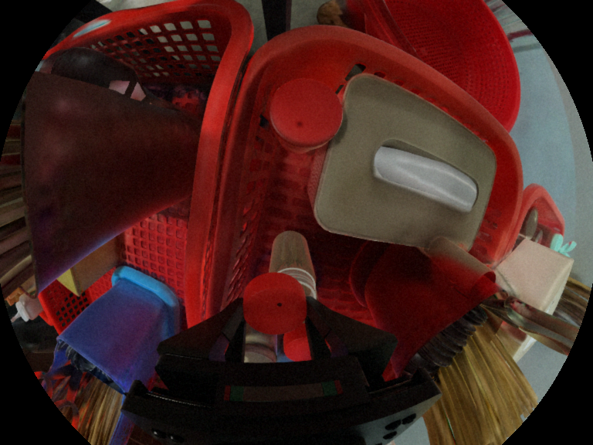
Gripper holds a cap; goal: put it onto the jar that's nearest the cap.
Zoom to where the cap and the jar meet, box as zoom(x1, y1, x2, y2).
zoom(200, 210, 370, 380)
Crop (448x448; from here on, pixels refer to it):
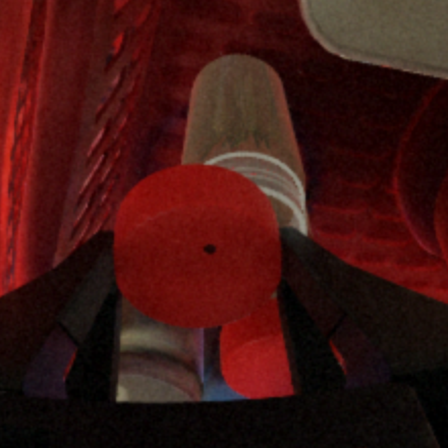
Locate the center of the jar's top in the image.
[244, 238]
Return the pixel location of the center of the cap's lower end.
[196, 232]
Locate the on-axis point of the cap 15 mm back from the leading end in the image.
[198, 269]
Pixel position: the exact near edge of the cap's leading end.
[195, 163]
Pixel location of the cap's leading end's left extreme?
[115, 232]
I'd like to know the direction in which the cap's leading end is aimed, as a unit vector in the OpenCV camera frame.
[-0.12, -0.29, 0.95]
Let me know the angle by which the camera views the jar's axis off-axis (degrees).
38.7°
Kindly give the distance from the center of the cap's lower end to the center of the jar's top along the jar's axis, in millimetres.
4 mm
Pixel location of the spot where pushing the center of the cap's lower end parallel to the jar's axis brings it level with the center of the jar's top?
[197, 223]
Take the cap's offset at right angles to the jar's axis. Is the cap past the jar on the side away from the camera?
No
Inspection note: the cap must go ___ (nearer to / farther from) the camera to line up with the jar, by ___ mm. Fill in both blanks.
Farther from, 5 mm
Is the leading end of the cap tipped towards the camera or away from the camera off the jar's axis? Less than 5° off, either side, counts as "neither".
neither
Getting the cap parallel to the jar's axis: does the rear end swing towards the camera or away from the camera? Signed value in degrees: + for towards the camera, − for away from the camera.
-0.6
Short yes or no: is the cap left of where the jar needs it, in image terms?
Yes
